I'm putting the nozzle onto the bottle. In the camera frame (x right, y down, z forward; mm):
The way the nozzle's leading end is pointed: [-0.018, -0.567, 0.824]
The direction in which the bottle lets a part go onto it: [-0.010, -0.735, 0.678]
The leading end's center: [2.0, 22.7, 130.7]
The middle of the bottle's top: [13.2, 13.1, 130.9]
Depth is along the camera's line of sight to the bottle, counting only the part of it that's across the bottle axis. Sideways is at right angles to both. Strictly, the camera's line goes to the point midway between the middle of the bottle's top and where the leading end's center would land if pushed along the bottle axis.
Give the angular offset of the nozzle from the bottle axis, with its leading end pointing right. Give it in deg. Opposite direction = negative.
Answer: -1

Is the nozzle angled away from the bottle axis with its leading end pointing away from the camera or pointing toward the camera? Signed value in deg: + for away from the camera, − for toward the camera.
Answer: +13

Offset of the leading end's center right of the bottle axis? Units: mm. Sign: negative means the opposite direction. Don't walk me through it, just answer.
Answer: -11.8

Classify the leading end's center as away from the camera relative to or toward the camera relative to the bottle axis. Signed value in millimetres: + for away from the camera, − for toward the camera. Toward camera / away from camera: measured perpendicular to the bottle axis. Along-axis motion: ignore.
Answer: +5.4
